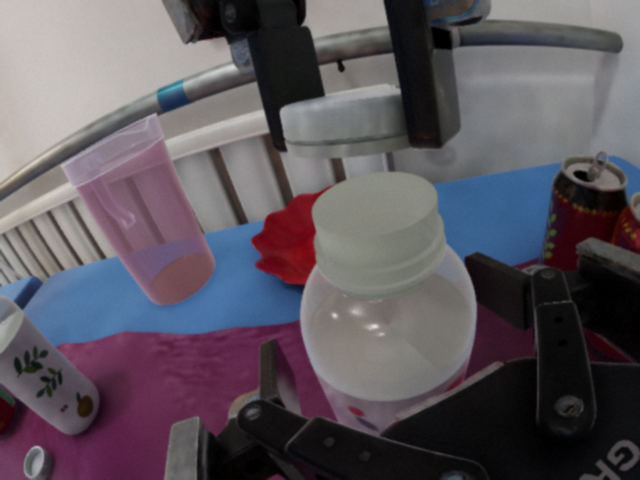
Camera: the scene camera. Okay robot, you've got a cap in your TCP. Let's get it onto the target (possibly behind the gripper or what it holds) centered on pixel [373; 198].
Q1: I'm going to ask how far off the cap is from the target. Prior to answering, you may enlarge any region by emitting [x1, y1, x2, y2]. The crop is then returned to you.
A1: [220, 70, 490, 340]
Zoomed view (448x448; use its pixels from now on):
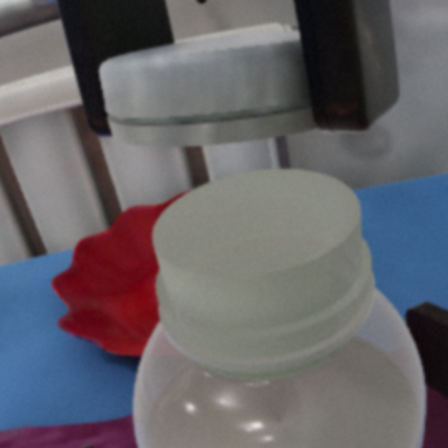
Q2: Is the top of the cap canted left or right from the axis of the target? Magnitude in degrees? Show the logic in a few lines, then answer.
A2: Bottom at [231, 113]
10 mm back along its center line: [223, 53]
If it were straight, that would be at [219, 55]
The difference has a component of 4.5 px right
At about 6.37 px/mm, that's 4.5 / 6.37 = 0.7 mm
Its top leans asin(0.7 / 10) = 4° that way, so its bottom points left
Final answer: right, 4 degrees
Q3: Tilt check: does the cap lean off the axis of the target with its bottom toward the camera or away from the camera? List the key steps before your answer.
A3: If it were straight, the cap would be seen about 73° from end-on
It's seen about 79° from end-on
Its top leans 79 - 73 = 6° away from the camera, so its bottom points toward the camera
Final answer: toward
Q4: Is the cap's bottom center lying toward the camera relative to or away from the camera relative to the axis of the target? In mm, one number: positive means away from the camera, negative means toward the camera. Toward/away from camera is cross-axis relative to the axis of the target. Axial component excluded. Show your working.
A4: Bottom at [231, 113], target at [254, 213]
Gap along the axis ≈ 15.8 mm
Pushed straight on, it lands at [248, 198]
Its miss has a component of 16.1 px away from the camera
Scale that way ≈ 2.72 px/mm
Offset = 16.1 / 2.72 = 5.9 mm
Final answer: 5.9
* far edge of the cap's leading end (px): [227, 95]
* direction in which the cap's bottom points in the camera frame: [0.16, 0.87, 0.47]
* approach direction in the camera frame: [0.24, 0.80, 0.55]
